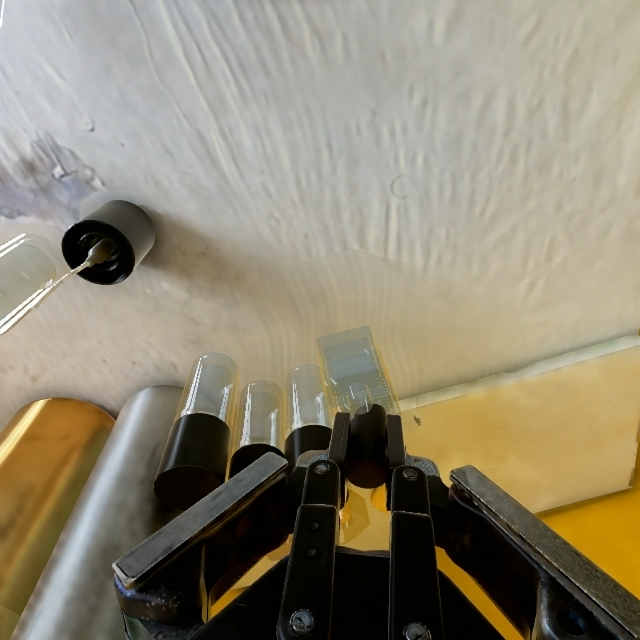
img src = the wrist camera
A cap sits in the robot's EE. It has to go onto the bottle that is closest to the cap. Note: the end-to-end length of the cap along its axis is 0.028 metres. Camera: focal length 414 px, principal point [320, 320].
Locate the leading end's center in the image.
[367, 428]

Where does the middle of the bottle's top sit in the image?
[361, 405]

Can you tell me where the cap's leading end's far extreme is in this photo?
[370, 442]

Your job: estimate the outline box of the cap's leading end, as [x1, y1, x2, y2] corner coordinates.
[348, 414, 387, 442]

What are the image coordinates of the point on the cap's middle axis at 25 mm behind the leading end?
[366, 470]

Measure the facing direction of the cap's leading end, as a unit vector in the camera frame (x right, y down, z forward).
[0.12, -0.51, 0.85]

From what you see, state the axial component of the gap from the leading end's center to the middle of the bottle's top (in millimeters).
17.1 mm

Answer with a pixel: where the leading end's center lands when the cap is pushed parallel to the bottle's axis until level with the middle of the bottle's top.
[361, 405]
